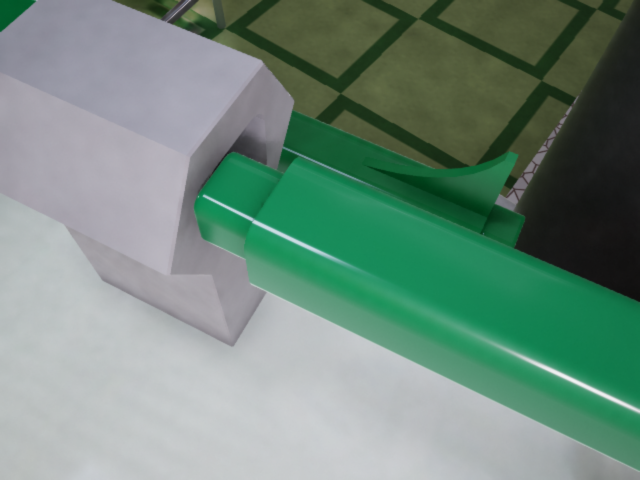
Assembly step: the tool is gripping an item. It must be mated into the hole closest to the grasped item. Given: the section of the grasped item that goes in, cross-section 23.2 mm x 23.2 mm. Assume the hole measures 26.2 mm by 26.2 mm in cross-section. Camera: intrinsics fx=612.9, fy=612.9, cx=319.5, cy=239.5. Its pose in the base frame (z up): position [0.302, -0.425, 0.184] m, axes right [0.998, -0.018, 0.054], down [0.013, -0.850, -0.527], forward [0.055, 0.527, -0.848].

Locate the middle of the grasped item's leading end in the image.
(216, 195)
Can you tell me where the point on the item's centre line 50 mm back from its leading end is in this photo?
(440, 297)
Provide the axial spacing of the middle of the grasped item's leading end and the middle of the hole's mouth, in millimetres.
2 mm
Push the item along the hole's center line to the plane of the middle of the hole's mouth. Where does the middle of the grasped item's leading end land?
(207, 190)
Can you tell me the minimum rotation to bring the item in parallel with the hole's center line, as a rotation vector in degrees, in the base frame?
[0, 0, 0]
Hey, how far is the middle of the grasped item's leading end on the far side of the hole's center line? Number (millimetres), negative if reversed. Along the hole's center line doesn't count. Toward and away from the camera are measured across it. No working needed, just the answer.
-14
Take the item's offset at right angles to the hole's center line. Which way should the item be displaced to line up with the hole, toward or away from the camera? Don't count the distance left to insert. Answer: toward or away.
away
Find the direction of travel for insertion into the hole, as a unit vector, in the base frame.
[-0.88, 0.47, 0.00]
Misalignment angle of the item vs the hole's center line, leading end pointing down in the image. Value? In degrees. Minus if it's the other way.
0
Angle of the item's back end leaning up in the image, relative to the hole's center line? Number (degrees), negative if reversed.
0
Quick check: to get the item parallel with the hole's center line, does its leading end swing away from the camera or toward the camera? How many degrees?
0°
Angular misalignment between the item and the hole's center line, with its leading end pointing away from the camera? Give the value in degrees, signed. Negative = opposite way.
0
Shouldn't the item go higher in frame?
Yes
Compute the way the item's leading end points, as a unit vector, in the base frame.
[-0.88, 0.47, -0.01]
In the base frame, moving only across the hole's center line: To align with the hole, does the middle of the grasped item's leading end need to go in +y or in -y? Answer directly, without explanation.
+y
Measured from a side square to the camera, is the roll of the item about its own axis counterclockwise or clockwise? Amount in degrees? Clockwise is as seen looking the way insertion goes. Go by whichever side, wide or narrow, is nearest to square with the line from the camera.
Clockwise, 27°
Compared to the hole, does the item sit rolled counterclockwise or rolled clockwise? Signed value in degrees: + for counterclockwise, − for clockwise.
1
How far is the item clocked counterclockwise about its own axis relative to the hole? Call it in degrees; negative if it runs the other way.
1
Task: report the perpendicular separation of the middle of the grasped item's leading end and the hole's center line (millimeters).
15 mm
